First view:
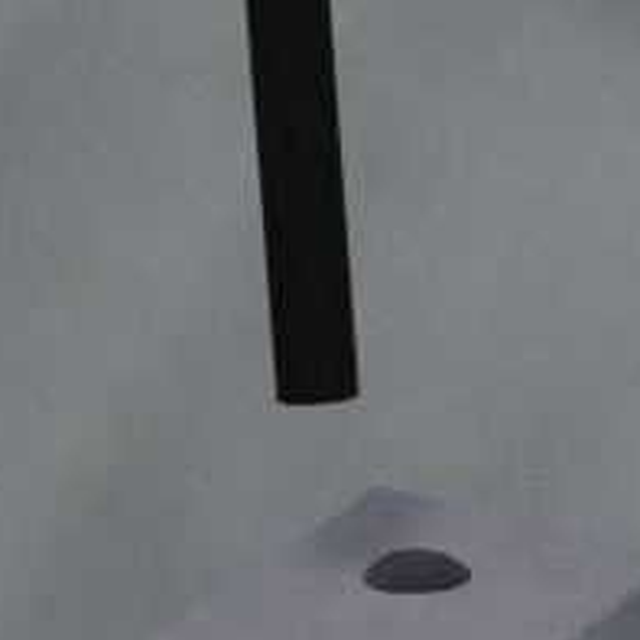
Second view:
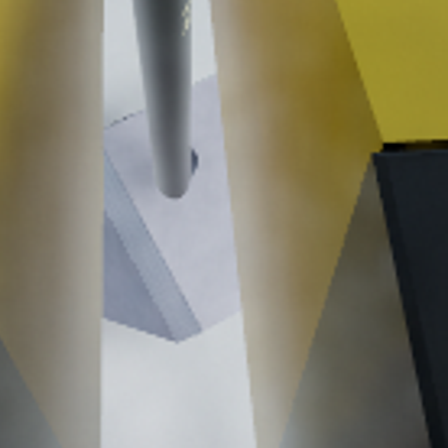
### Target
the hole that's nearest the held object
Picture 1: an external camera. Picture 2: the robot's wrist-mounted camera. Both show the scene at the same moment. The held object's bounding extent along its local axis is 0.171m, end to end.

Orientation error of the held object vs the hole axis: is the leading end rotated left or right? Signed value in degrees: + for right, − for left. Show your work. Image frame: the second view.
Leading end at (173, 181)
50 mm back along its center line: (168, 106)
If it were straight, that would be at (219, 116)
The difference has a component of 50.1 px left
At about 6.32 px/mm, that's 50.1 / 6.32 = 7.9 mm
Its tail end leans asin(7.9 / 50) = 9° that way, so its leading end points right
=> 9
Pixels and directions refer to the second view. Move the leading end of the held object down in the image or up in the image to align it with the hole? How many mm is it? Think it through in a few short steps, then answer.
Leading end at (173, 181), hole at (177, 164)
Gap along the axis ≈ 17.4 mm
Pushed straight in, it lands at (161, 197)
Its miss has a component of 34.2 px down in the image
Scale that way ≈ 4.54 px/mm
Offset = 34.2 / 4.54 = 7.5 mm
=> Up, 7.5 mm
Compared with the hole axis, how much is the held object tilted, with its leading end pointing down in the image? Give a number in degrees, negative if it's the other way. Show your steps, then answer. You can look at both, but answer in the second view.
Leading end at (173, 181)
50 mm back along its center line: (168, 106)
If it were straight, that would be at (219, 116)
The difference has a component of 8.2 px up in the image
At about 6.16 px/mm, that's 8.2 / 6.16 = 1.3 mm
Its tail end leans asin(1.3 / 50) = 1° that way, so its leading end points down in the image
=> 1
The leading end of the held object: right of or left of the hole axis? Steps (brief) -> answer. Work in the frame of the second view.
Leading end at (173, 181), hole at (177, 164)
Gap along the axis ≈ 17.4 mm
Pushed straight in, it lands at (161, 197)
Its miss has a component of 15.2 px left
Scale that way ≈ 4.6 px/mm
Offset = 15.2 / 4.6 = 3.3 mm
=> Left
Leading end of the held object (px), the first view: (317, 394)
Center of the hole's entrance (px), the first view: (416, 572)
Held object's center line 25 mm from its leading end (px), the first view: (295, 111)
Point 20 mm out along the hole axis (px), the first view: (412, 361)
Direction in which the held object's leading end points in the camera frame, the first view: [0.07, 0.96, 0.27]
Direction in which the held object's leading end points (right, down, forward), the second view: [-0.03, 0.28, 0.96]
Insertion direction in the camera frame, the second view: [-0.19, 0.25, 0.95]
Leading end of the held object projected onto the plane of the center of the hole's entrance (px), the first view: (322, 577)
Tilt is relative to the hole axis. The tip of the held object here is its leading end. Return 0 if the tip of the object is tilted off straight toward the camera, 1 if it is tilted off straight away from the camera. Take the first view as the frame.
0
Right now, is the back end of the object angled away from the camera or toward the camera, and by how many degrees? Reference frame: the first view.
Away from the camera, 9 degrees
